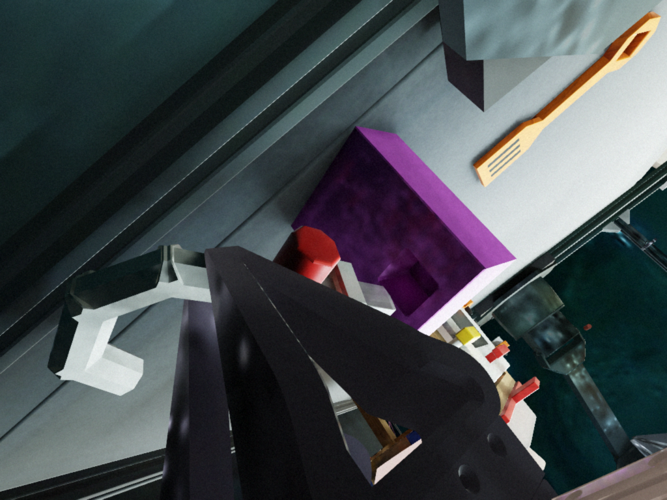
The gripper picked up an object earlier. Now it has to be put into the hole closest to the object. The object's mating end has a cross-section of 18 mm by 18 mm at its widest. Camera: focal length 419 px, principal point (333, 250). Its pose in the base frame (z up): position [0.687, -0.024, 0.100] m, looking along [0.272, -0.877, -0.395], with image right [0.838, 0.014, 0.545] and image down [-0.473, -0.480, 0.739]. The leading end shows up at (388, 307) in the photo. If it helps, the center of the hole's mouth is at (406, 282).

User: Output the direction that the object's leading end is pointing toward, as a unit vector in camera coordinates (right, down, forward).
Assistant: [0.82, 0.20, 0.53]
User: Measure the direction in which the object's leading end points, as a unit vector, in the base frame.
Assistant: [0.74, -0.55, 0.38]
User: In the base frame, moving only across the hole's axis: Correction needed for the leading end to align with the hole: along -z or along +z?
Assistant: -z
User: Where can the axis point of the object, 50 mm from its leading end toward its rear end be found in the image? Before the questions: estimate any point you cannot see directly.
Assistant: (252, 285)
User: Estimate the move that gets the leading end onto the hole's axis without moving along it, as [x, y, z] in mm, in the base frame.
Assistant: [-0.1, -0.2, -7.3]
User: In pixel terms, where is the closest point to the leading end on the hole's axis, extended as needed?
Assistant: (375, 291)
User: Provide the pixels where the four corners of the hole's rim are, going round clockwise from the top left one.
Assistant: (406, 245), (440, 286), (406, 318), (376, 279)
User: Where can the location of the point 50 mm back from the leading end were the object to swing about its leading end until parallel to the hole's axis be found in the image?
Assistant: (275, 347)
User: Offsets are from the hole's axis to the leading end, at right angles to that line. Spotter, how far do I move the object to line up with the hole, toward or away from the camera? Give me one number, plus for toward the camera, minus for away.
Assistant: -3.1 mm
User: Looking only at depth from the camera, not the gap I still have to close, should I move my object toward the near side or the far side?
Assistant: Toward the far side.
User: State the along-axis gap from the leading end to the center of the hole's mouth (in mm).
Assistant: 20.3 mm
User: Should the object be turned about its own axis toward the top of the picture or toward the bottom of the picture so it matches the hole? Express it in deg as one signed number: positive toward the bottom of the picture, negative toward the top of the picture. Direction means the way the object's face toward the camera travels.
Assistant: +0.4
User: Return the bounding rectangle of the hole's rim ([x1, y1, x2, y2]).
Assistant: [376, 245, 440, 318]
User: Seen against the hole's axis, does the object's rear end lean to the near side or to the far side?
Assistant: Far side
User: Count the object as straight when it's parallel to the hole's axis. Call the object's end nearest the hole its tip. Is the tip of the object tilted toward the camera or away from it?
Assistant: toward
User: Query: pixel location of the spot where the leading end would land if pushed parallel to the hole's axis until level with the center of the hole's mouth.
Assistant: (418, 297)
